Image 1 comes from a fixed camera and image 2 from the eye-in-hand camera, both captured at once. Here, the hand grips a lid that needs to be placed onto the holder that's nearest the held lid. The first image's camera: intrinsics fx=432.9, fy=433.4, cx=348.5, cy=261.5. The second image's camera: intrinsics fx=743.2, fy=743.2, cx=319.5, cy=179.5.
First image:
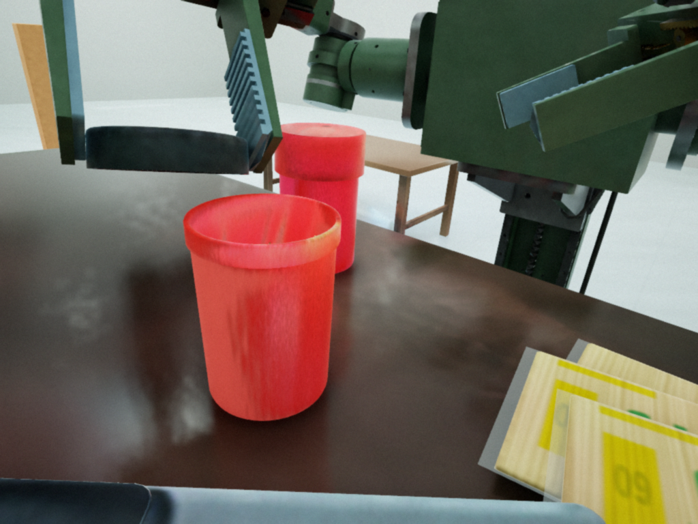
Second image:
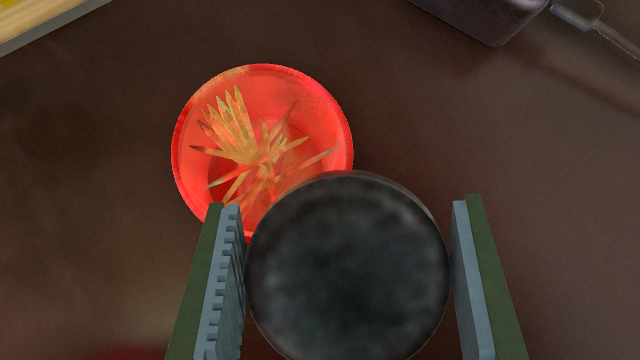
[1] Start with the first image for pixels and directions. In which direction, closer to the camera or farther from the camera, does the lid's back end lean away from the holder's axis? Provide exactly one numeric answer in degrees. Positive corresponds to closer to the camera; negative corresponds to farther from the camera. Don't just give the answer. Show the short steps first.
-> If it were straight, the lid would be seen about 76° from end-on
It's seen about 91° from end-on
Its back end leans 91 - 76 = 15° farther from the camera, so its leading end points closer to the camera
So: -15
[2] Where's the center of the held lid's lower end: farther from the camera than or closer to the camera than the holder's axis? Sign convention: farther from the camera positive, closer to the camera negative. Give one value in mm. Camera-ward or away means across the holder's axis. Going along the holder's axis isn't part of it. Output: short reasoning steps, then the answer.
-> Leading end at (173, 171), holder at (264, 215)
Gap along the axis ≈ 8.4 mm
Pushed straight on, it lands at (175, 194)
Its miss has a component of 23.7 px farther from the camera
Scale that way ≈ 0.91 px/mm
Offset = 23.7 / 0.91 = 26.0 mm
So: 26.0
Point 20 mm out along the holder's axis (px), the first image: (262, 153)
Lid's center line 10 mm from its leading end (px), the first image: (171, 142)
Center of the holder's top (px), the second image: (262, 152)
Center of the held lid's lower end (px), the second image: (347, 267)
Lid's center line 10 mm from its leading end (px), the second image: (346, 278)
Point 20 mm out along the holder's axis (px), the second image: (261, 141)
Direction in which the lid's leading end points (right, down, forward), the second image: [0.05, -0.14, 0.99]
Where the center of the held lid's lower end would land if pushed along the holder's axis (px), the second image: (344, 267)
